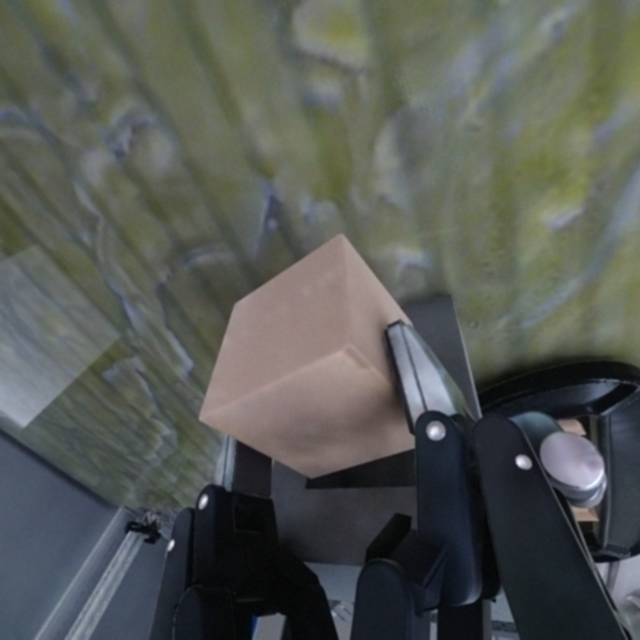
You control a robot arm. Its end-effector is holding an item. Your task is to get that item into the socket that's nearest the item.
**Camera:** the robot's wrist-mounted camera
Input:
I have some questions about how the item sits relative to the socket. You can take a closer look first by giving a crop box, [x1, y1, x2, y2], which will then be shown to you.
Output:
[230, 220, 550, 540]
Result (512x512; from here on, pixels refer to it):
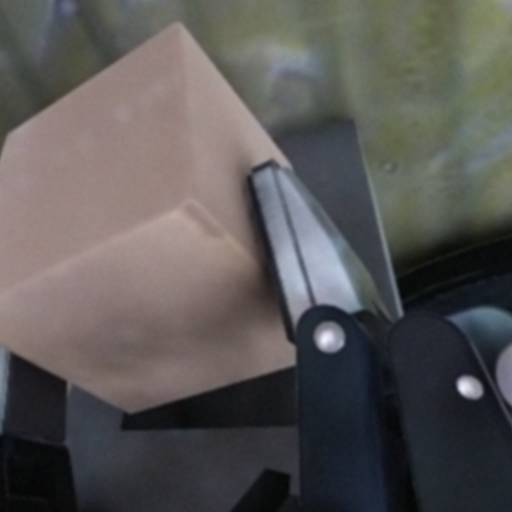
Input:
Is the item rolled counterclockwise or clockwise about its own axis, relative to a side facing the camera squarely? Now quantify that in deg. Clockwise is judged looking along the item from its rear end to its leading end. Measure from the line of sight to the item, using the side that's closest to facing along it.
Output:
36° clockwise
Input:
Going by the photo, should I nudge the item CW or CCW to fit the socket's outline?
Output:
Nudge it 6° CW.
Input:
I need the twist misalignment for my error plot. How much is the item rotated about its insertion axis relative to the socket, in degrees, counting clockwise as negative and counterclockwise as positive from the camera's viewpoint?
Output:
6°
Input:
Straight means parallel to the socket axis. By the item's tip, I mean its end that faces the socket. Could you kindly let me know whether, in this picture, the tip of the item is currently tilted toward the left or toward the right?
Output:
The tip is tilted toward the right.
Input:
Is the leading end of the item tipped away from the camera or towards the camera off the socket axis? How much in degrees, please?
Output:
4° away
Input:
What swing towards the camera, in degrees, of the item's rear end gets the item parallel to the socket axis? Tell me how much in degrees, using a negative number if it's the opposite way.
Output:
-4
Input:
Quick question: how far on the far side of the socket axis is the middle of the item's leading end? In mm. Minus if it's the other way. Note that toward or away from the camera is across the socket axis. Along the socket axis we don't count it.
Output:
+3
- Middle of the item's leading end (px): [215, 282]
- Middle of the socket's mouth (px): [234, 323]
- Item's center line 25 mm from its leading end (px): [165, 238]
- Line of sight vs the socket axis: 41°
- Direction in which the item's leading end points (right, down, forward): [0.60, 0.59, 0.54]
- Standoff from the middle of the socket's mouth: 15 mm
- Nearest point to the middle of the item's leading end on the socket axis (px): [217, 291]
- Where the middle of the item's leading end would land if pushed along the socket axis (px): [233, 314]
